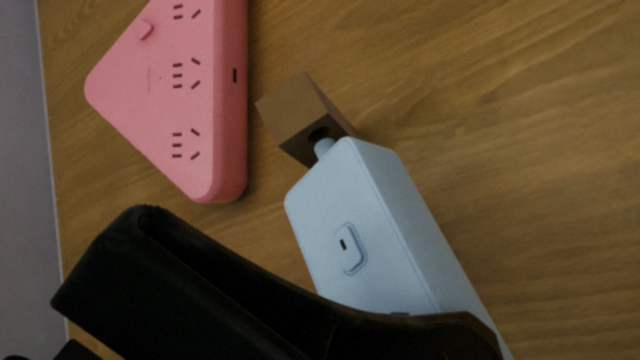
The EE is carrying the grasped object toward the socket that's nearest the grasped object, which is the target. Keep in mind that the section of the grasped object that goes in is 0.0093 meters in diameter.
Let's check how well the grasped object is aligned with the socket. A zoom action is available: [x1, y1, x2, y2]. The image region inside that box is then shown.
[260, 100, 380, 220]
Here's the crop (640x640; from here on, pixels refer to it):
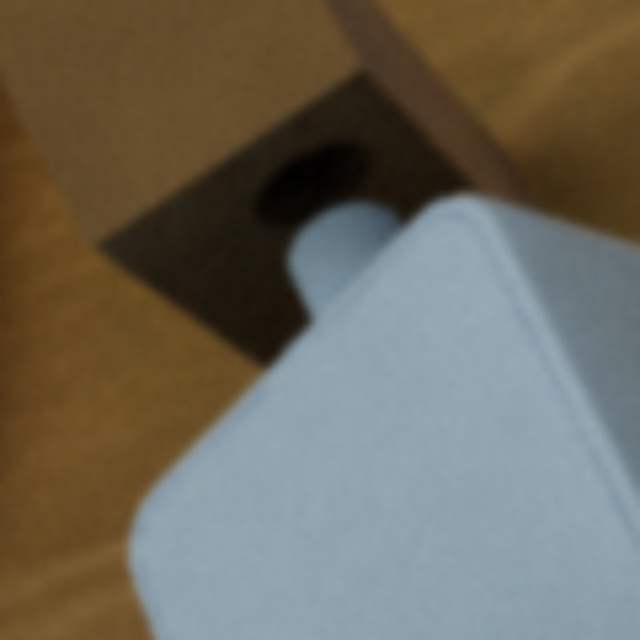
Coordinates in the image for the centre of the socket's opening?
(314, 184)
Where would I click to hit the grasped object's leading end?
(341, 239)
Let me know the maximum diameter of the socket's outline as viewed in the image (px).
138 px
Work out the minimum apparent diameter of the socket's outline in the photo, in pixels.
63 px
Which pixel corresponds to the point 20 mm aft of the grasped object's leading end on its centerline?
(437, 438)
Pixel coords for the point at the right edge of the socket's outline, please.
(374, 150)
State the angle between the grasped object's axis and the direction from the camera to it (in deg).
55°
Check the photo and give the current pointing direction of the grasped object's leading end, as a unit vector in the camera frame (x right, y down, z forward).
[-0.35, -0.77, 0.53]
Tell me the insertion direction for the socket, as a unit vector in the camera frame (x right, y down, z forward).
[-0.44, -0.81, 0.39]
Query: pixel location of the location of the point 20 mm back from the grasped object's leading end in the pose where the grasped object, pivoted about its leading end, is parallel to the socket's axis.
(459, 449)
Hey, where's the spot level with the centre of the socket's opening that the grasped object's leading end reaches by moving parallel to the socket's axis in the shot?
(324, 208)
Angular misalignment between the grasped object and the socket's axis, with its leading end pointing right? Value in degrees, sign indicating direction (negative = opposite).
3
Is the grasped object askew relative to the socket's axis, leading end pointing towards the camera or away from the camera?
Away
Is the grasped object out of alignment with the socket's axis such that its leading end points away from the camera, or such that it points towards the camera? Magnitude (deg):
Away, 9°
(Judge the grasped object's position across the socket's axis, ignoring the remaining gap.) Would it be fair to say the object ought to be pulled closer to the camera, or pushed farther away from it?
pulled
